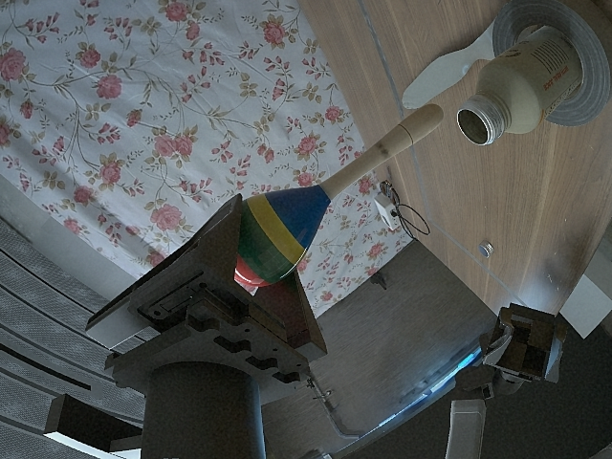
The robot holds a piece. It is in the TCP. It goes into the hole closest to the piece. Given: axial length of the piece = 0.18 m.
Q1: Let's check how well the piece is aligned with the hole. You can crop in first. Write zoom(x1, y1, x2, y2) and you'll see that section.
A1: zoom(390, 0, 580, 190)
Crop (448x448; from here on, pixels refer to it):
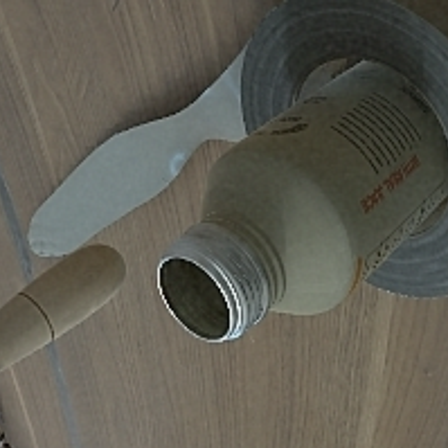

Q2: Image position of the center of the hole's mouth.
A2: [193, 299]

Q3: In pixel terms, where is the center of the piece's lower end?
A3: [118, 256]

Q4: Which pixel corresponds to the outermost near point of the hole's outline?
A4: [216, 284]

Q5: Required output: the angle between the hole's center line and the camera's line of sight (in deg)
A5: 54

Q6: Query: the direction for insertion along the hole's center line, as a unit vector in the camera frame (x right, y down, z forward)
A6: [0.80, -0.60, 0.01]

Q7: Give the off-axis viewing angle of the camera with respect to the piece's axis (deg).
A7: 61

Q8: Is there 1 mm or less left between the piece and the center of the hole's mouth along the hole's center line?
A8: No

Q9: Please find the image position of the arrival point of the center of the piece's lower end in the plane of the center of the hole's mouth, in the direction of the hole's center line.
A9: [163, 225]

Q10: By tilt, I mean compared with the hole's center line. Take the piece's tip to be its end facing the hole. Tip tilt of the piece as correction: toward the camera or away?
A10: As correction, the tip should be tilted 4° away from the camera.

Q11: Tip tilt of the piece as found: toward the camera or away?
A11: As found, the tip is tilted 4° toward the camera.

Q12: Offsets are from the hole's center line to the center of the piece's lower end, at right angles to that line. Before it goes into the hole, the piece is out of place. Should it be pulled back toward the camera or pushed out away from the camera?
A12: Pushed out

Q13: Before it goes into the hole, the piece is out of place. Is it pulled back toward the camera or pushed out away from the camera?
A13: Pulled back

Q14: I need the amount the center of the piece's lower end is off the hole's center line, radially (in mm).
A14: 26.4
